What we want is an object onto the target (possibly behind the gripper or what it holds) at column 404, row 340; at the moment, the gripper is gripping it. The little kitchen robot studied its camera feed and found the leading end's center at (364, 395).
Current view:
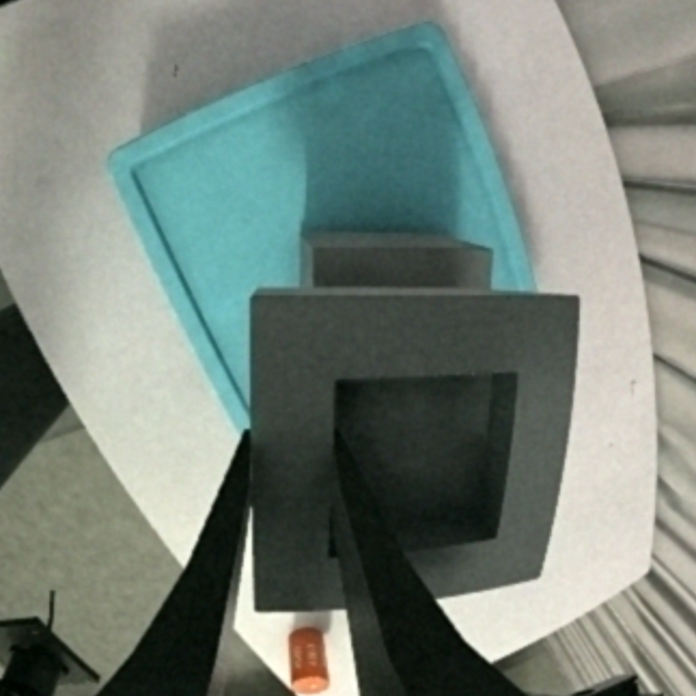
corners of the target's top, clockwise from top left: (312, 246), (494, 247), (476, 416), (310, 427)
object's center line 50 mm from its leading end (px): (396, 433)
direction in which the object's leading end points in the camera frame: [-0.02, -0.03, 1.00]
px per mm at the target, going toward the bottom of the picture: 2.0
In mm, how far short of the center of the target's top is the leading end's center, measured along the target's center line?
Unclear from this far: probably 30 to 55 mm. A closer look would settle it.
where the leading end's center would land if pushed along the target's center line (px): (350, 366)
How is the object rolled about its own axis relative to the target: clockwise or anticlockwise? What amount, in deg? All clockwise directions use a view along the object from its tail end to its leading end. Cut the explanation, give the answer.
clockwise, 1 deg
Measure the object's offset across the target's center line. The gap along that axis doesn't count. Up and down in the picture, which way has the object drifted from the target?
Down
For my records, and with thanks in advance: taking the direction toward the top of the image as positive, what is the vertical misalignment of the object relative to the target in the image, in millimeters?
-12.8 mm
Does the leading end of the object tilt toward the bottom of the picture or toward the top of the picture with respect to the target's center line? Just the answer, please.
down
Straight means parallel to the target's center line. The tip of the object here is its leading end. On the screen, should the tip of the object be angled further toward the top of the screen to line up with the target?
Yes
